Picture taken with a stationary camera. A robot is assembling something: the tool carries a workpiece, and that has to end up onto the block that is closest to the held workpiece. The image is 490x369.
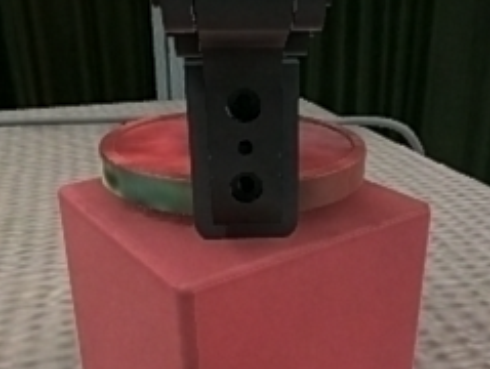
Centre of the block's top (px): [238, 192]
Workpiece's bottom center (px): [235, 168]
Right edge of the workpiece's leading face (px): [361, 168]
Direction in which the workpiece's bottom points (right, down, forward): [-0.03, 0.92, 0.39]
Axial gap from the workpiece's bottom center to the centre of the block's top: 2.3 mm
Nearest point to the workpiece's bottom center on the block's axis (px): [237, 183]

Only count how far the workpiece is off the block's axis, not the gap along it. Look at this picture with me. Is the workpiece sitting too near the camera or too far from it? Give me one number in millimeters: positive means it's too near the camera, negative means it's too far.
-12.8 mm

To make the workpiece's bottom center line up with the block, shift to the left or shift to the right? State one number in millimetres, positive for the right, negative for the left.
0.6

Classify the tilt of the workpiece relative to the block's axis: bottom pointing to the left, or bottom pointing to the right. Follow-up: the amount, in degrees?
Left, 1.0 deg
